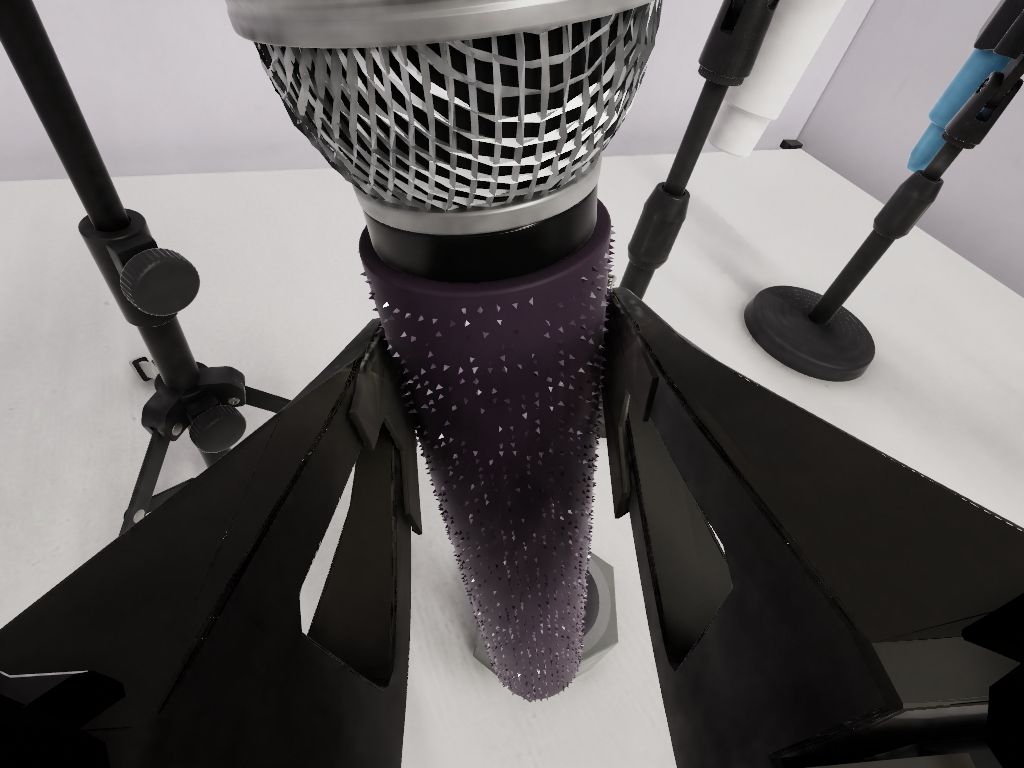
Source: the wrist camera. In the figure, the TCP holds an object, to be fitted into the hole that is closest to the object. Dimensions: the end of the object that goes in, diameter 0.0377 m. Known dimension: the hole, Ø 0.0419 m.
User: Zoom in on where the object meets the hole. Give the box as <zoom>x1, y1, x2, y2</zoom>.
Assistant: <zoom>320, 308, 780, 768</zoom>
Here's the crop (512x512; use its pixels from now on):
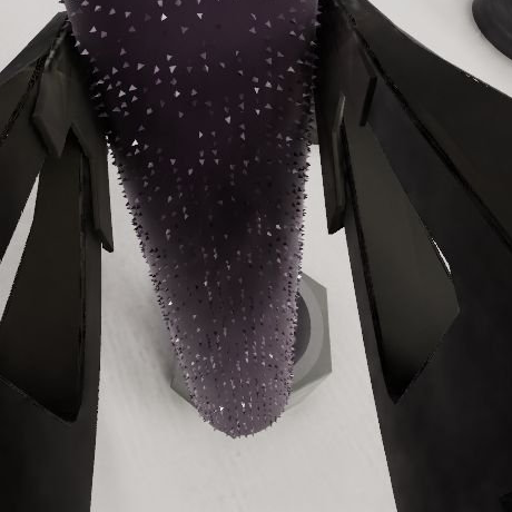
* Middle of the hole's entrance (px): [259, 318]
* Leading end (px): [240, 381]
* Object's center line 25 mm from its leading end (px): [236, 352]
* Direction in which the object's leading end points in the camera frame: [0.08, 0.72, 0.69]
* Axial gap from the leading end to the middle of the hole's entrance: 0.80 cm
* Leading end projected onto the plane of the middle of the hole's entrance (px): [235, 388]
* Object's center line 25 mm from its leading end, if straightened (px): [255, 359]

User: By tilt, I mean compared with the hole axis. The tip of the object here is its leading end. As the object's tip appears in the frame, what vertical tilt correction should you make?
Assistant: Tip tilted up

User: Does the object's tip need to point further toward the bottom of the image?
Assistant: No

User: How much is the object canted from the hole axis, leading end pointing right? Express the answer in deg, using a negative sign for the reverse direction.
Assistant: +14

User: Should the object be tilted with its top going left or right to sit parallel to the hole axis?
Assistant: Right

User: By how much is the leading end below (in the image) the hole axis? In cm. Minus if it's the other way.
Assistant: +2.56

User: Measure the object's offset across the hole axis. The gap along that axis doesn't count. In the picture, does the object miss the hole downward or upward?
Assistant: It misses downward in the picture.
